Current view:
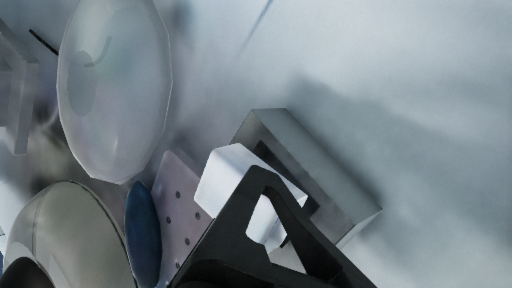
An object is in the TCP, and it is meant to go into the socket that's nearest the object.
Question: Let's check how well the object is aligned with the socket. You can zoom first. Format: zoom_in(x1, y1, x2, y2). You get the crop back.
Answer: zoom_in(200, 80, 380, 260)
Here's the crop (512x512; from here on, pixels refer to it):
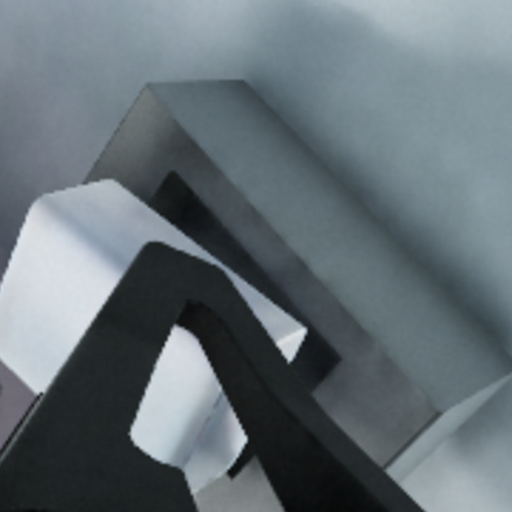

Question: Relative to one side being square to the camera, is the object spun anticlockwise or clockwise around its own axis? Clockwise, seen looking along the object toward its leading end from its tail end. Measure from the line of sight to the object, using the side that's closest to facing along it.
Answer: Anticlockwise

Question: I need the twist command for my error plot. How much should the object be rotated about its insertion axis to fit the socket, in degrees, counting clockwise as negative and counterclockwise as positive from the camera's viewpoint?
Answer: -10°

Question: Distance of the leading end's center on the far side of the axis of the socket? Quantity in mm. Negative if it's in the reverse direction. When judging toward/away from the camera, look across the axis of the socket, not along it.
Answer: +2.7

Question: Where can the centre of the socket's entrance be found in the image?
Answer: (202, 322)

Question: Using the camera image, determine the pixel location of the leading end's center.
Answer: (173, 318)

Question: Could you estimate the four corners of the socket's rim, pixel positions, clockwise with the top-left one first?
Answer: (173, 166), (342, 358), (232, 480), (86, 292)

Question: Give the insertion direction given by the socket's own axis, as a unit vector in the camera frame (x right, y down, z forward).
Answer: [0.64, -0.09, 0.77]

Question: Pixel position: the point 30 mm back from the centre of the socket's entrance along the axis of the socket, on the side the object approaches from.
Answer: (89, 358)

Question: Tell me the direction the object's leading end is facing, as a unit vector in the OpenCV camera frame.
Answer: [0.60, -0.17, 0.78]

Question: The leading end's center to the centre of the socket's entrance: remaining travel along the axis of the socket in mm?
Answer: 4.3 mm

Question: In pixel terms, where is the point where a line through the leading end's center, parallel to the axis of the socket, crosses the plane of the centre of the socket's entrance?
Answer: (188, 314)
